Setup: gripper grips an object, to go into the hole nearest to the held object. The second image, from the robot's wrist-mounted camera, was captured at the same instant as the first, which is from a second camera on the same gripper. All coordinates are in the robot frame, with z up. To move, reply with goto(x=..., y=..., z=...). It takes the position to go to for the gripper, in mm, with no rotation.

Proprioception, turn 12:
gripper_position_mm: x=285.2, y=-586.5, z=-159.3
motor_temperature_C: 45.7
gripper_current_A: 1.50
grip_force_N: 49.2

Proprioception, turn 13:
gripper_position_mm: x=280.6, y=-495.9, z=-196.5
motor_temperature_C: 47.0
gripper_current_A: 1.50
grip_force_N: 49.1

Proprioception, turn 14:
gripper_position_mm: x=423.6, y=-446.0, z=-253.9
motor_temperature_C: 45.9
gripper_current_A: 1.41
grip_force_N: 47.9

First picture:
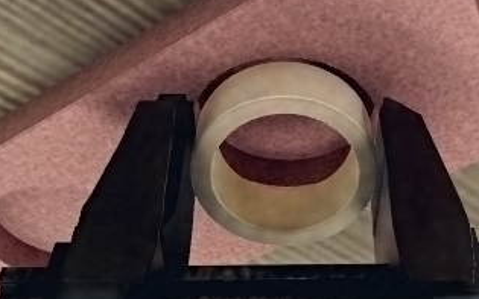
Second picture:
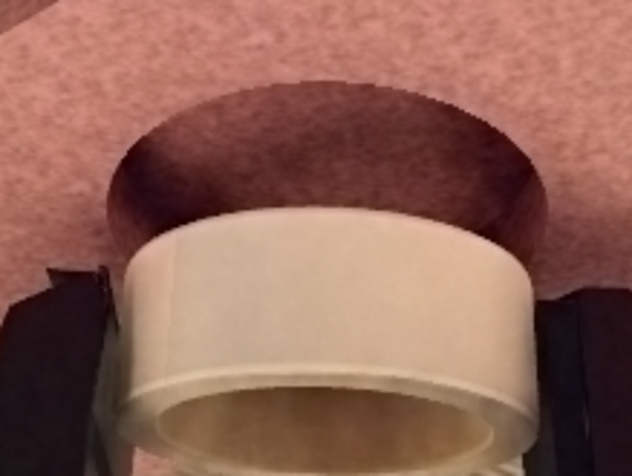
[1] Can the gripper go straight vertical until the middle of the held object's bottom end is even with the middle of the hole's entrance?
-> goto(x=423.6, y=-446.0, z=-259.4)
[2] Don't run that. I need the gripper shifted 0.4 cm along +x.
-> goto(x=427.6, y=-446.0, z=-253.9)
